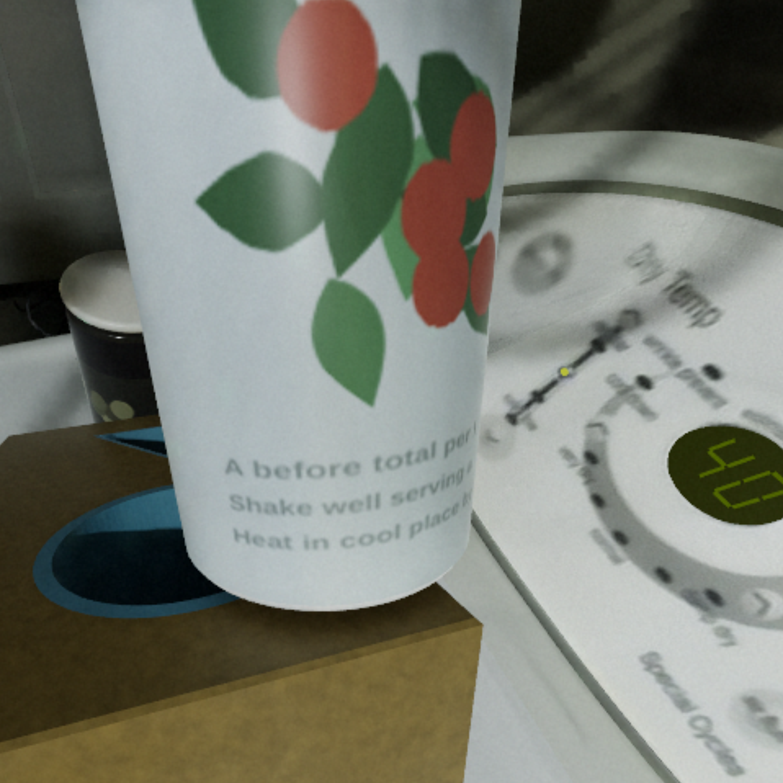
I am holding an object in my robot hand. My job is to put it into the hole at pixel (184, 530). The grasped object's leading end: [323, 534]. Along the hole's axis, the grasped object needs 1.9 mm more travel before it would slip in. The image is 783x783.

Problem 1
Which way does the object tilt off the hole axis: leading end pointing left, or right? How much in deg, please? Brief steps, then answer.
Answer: Leading end at [323, 534]
50 mm back along its center line: [307, 122]
If it were straight, that would be at [303, 124]
The difference has a component of 2.8 px right
At about 9.22 px/mm, that's 2.8 / 9.22 = 0.3 mm
Its back end leans asin(0.3 / 50) = 0° that way
Answer: 0°
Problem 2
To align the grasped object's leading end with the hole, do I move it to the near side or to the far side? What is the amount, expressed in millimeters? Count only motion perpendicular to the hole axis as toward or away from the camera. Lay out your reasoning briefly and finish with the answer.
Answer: Leading end at [323, 534], hole at [184, 530]
Gap along the axis ≈ 1.9 mm
Pushed straight in, it lands at [323, 545]
Its miss has a component of 31.6 px to the near side
Scale that way ≈ 2.8 px/mm
Offset = 31.6 / 2.8 = 11.3 mm
Answer: far side, 11.3 mm
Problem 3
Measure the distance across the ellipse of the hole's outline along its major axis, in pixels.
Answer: 261 px
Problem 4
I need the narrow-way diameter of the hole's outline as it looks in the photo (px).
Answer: 112 px
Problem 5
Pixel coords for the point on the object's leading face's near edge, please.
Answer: [357, 615]
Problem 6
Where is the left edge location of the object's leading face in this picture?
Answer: [189, 550]
